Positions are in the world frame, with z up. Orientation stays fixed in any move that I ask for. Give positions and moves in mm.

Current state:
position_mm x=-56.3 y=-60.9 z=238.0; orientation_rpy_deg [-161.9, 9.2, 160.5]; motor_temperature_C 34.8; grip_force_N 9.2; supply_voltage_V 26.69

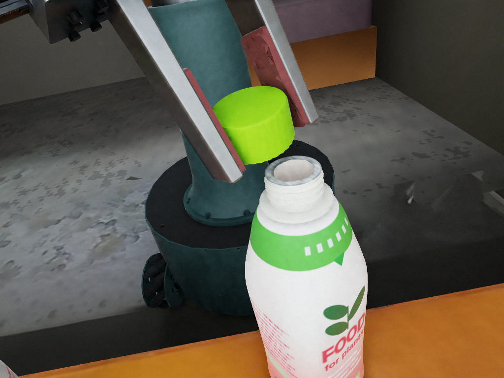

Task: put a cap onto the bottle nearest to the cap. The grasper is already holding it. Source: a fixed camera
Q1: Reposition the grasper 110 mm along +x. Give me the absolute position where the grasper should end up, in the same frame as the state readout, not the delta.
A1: x=53.7 y=-60.9 z=238.0
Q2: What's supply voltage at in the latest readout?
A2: 26.69 V
